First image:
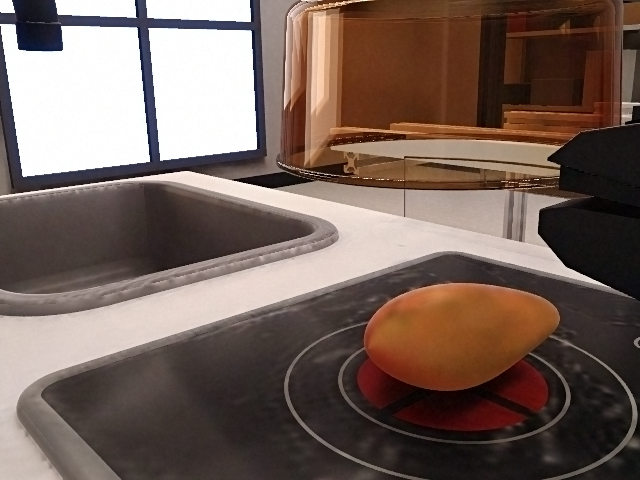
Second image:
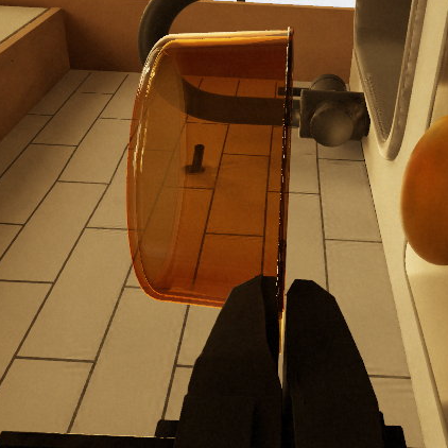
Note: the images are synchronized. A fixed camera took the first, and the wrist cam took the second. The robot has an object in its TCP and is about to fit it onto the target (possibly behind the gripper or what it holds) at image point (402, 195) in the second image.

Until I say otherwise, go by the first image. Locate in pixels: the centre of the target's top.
[455, 290]

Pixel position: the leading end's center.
[441, 158]

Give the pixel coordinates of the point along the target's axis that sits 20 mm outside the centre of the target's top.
[457, 215]

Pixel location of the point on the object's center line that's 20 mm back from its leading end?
[443, 77]

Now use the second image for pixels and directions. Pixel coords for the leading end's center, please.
[287, 171]

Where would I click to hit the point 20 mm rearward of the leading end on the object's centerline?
[220, 168]

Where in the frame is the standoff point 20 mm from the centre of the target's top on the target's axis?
[333, 192]

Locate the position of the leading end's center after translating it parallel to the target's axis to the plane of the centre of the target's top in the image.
[399, 176]

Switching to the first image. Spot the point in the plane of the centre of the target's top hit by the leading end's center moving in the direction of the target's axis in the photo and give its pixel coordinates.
[438, 282]

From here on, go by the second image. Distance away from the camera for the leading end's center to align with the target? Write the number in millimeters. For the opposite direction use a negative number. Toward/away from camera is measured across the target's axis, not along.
-5

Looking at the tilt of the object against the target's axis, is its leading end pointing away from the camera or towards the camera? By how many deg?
0°

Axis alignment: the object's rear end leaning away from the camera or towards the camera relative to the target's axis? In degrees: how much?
0°

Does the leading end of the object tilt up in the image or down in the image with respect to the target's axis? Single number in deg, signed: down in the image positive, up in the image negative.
-1

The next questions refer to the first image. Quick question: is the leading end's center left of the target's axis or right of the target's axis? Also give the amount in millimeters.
5 mm left

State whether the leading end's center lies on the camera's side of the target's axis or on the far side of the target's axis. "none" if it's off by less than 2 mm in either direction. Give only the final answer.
far side

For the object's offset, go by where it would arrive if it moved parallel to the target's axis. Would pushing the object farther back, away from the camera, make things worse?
Yes
